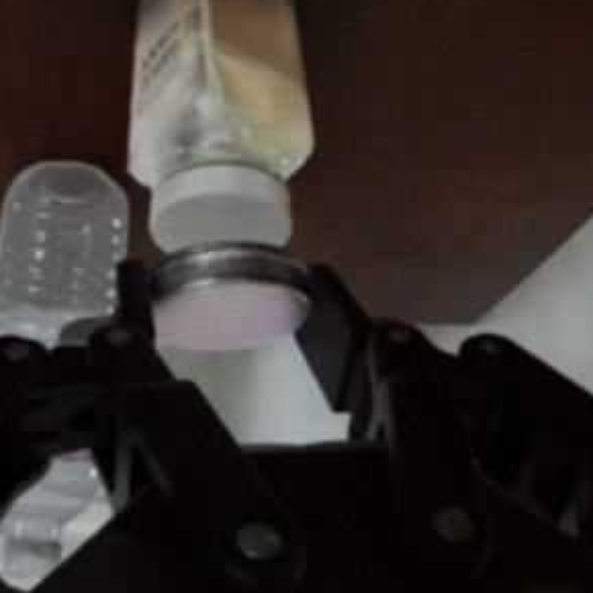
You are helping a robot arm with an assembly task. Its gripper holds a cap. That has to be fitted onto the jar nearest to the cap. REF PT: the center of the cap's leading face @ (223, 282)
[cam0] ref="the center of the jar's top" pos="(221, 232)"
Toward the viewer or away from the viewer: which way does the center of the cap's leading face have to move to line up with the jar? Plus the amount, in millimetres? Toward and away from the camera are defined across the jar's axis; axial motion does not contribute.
Away, 4.3 mm
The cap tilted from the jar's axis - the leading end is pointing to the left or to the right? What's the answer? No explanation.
Left
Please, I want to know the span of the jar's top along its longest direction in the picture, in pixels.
141 px
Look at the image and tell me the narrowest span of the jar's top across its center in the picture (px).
72 px
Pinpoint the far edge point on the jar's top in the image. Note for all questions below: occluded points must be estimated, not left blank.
(221, 265)
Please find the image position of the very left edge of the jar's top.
(150, 233)
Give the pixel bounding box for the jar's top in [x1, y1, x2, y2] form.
[150, 193, 291, 265]
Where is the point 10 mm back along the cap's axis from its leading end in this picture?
(225, 319)
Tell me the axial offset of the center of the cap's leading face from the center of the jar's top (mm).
17.4 mm
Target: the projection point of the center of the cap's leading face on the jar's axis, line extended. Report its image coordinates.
(221, 290)
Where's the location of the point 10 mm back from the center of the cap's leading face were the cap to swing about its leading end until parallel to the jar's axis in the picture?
(223, 319)
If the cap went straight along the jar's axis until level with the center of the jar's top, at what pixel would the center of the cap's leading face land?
(222, 224)
